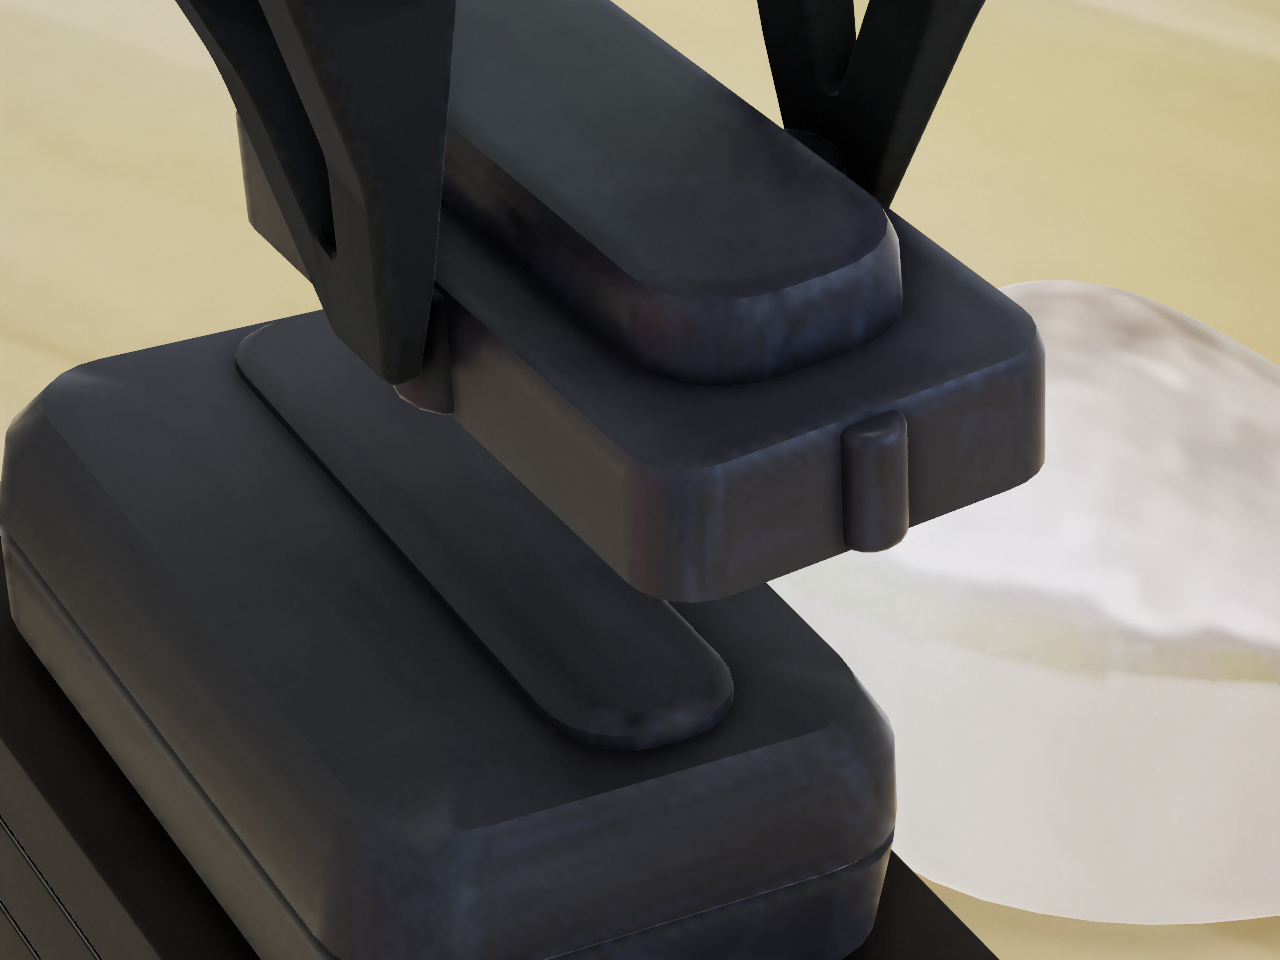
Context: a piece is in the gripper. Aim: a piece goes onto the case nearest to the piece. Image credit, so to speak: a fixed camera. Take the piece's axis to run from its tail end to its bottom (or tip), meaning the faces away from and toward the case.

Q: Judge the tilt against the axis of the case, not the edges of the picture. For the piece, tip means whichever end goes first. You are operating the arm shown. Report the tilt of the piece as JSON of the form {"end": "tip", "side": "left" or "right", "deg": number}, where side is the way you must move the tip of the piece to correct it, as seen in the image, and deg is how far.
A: {"end": "tip", "side": "left", "deg": 6}

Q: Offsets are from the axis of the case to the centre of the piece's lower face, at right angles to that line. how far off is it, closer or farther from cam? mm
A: closer, 16.3 mm

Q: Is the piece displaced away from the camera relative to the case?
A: No

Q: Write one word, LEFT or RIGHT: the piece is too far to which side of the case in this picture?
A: RIGHT

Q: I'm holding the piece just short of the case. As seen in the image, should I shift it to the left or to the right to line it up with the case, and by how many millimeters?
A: To the left, 16.4 mm
